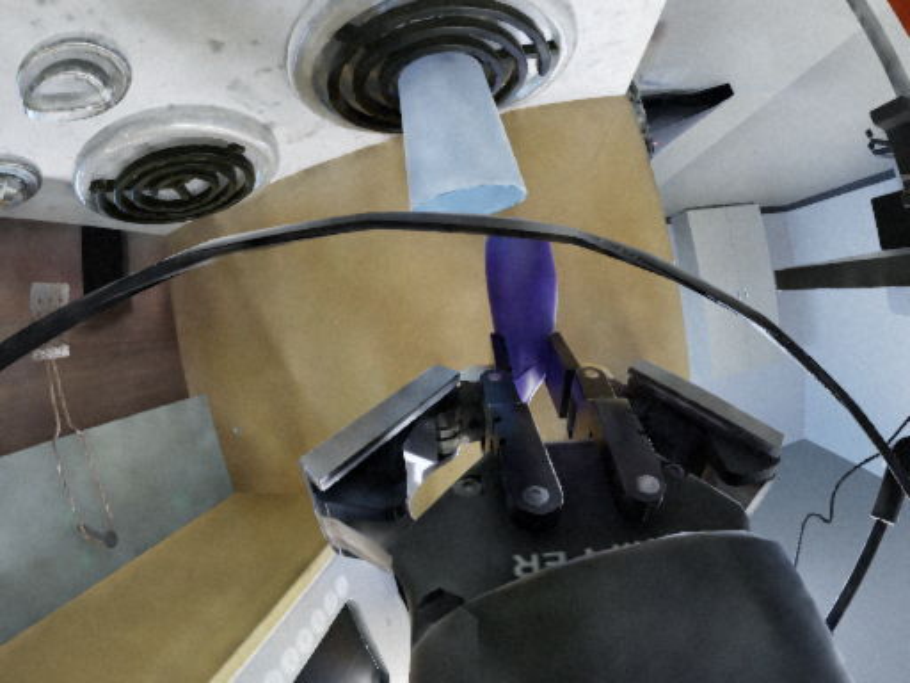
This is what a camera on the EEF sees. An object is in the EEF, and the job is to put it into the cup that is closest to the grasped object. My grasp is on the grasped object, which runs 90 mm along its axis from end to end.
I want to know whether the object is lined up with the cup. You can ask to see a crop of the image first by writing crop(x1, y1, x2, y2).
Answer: crop(310, 70, 630, 390)
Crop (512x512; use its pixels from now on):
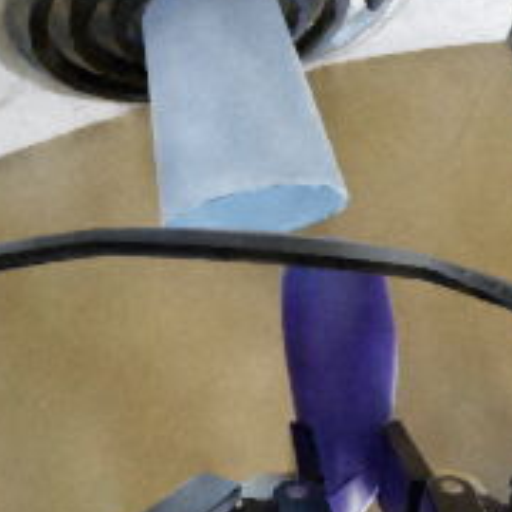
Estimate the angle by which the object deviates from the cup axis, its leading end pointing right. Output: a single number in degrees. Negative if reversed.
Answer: 6
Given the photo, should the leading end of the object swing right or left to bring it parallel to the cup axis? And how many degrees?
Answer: left, 6°
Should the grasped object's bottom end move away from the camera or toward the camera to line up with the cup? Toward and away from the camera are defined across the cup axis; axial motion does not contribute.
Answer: toward
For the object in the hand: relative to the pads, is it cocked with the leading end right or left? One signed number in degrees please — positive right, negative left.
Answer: -4
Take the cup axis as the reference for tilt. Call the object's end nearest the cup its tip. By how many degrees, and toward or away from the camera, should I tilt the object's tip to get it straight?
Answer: 4 degrees, toward the camera.
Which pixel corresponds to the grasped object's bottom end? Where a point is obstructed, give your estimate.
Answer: (327, 238)
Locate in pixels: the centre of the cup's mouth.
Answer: (256, 217)
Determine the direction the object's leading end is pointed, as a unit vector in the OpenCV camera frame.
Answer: [-0.07, -1.00, -0.02]
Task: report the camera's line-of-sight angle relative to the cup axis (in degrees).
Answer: 74°
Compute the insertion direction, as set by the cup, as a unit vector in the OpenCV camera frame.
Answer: [-0.19, -0.98, -0.06]
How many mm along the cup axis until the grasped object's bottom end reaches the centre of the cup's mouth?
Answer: 5 mm
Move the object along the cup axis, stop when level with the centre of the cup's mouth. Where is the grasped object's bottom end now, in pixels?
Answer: (324, 221)
